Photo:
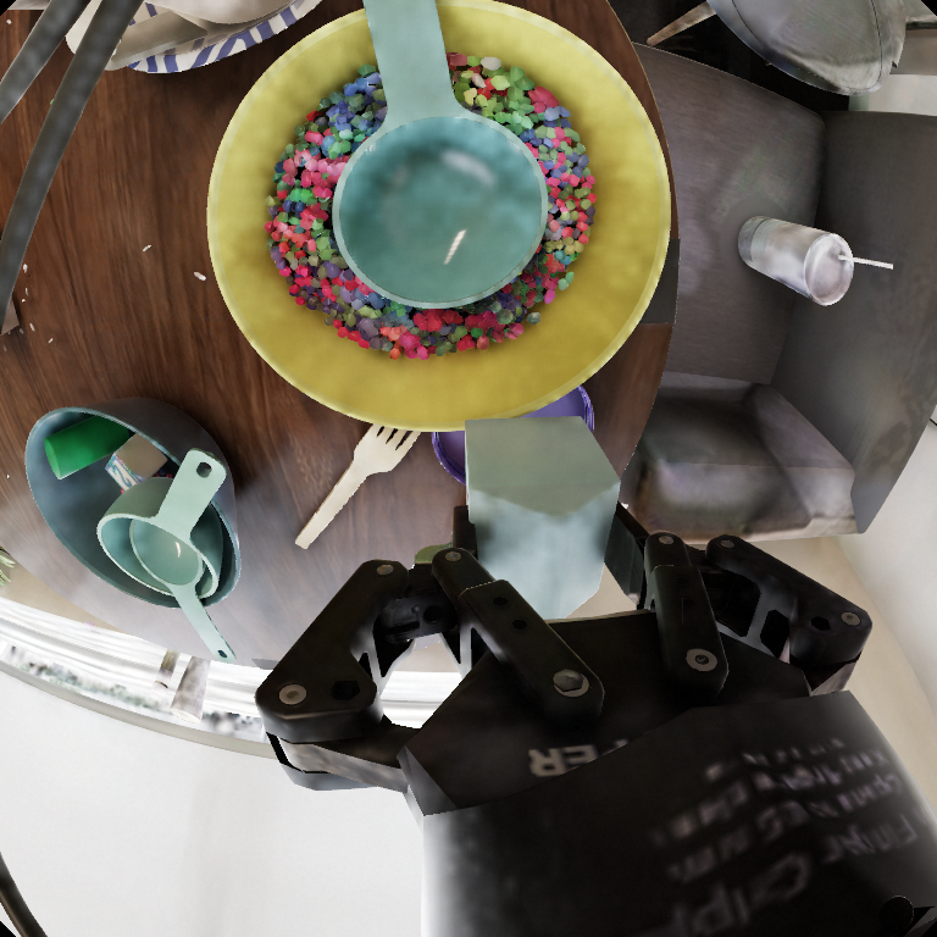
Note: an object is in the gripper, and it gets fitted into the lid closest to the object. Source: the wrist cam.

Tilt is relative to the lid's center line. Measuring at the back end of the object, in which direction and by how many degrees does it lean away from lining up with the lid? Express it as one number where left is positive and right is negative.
-2.2°
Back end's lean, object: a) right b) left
a
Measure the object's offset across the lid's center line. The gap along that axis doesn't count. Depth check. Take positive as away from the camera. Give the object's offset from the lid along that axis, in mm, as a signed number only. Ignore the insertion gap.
-17
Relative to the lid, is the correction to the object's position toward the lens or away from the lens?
Away from the lens
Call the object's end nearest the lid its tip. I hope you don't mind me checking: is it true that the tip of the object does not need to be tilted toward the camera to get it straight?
No
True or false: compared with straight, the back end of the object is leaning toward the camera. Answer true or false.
true
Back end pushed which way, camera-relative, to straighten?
Away from the camera.
